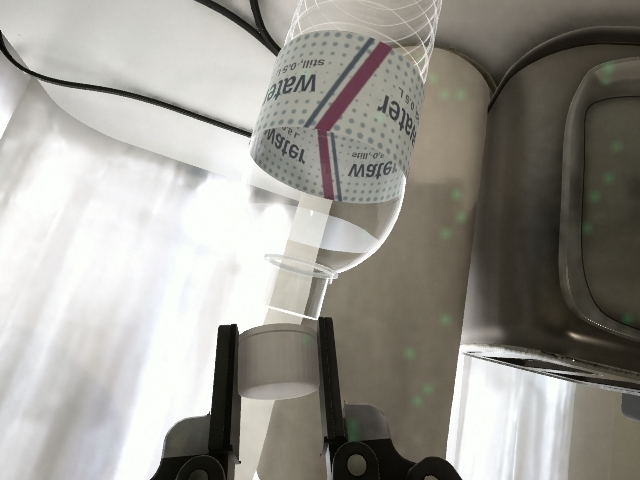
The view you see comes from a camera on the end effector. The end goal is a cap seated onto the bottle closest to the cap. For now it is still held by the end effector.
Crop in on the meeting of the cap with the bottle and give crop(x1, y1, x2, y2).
crop(210, 290, 360, 440)
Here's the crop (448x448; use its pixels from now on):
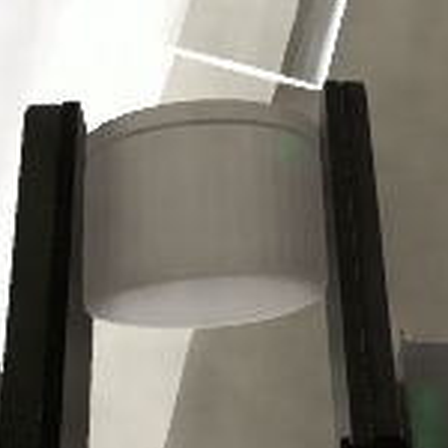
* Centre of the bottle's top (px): [233, 67]
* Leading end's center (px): [201, 143]
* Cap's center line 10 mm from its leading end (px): [204, 228]
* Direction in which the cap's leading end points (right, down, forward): [-0.09, -0.84, 0.54]
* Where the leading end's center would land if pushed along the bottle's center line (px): [223, 63]
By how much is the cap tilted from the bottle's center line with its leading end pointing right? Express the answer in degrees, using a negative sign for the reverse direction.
-17
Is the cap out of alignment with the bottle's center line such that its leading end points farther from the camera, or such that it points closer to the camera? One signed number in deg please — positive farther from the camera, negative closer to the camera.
22
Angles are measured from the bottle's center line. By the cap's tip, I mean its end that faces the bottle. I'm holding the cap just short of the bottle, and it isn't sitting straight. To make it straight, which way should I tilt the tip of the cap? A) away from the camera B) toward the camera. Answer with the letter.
B
